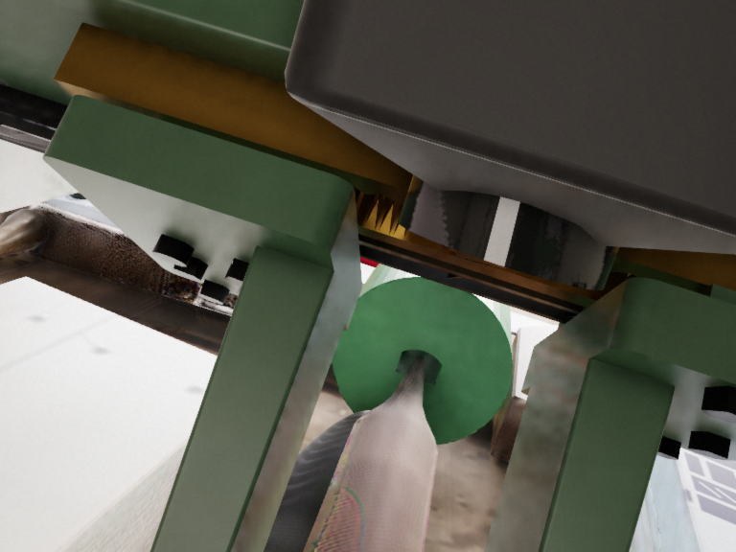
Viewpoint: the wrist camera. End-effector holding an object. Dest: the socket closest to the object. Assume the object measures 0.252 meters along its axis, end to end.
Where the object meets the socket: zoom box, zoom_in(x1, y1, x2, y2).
zoom_in(370, 310, 470, 410)
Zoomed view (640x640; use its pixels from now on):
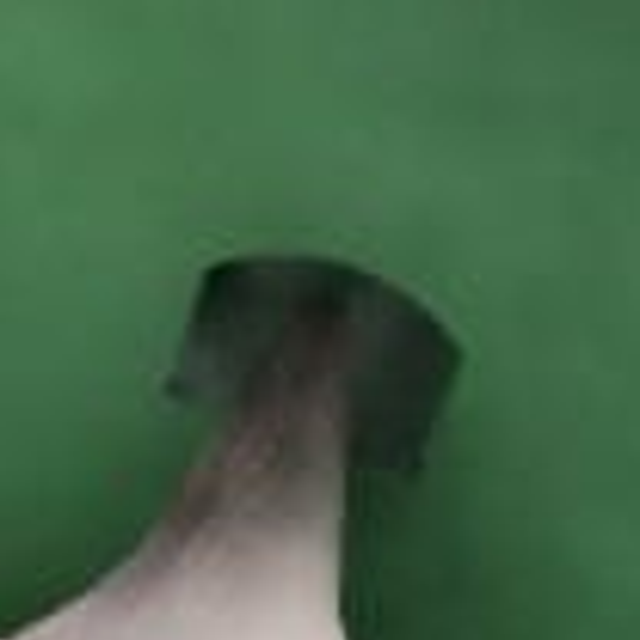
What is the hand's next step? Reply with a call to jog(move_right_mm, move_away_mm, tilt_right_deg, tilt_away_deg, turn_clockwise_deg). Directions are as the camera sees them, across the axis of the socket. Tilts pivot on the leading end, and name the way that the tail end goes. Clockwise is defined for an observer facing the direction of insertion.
jog(0.2, 1.6, 0, 0, 0)
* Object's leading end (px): (321, 329)
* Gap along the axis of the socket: 1.0 mm
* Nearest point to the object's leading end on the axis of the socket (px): (318, 359)
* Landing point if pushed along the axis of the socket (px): (324, 322)
